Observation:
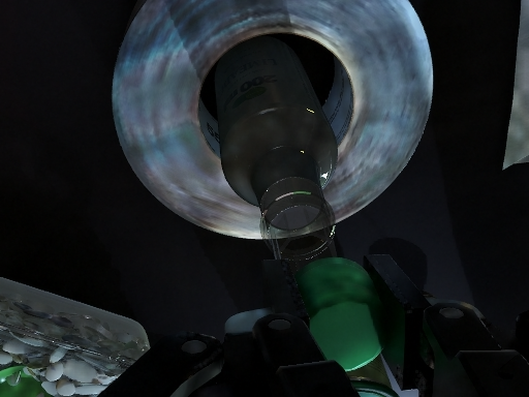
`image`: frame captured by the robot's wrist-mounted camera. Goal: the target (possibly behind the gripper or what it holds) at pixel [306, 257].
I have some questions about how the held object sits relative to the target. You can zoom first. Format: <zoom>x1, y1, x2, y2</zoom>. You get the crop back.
<zoom>230, 170, 440, 380</zoom>
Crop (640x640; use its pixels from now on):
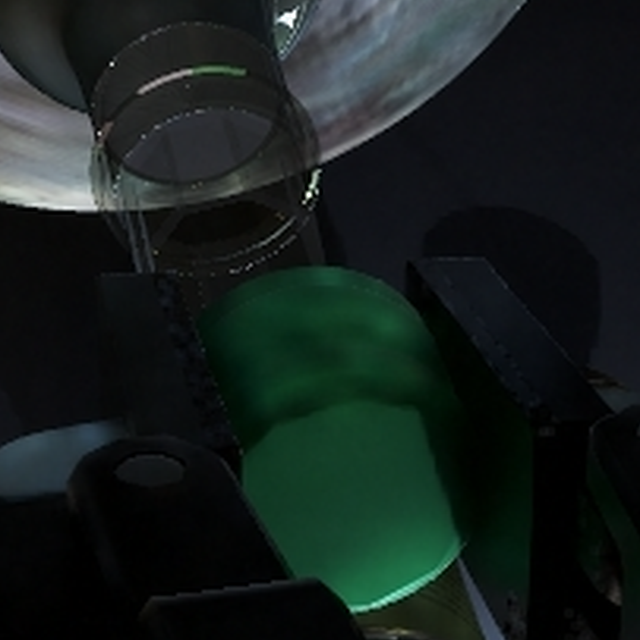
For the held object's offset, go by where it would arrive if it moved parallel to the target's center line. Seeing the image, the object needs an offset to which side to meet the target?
The left
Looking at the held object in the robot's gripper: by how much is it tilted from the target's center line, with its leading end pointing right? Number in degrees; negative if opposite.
-2
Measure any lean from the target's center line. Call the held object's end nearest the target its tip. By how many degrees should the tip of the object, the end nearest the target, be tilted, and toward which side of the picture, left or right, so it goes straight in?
2° to the right
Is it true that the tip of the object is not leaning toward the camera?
Yes
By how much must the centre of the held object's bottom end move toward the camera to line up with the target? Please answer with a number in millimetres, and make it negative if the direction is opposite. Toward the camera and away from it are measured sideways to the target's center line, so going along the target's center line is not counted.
-1.6
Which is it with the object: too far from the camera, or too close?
Too close to the camera, 1.6 mm.
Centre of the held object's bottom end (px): (300, 378)
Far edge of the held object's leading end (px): (328, 479)
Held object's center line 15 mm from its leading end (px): (335, 481)
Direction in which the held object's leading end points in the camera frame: [-0.11, -0.45, 0.89]
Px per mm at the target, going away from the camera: 7.5
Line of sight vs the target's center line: 39°
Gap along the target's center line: 20.3 mm
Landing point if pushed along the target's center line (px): (261, 247)
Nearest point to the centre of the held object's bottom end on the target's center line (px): (267, 400)
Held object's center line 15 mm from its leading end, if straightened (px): (334, 494)
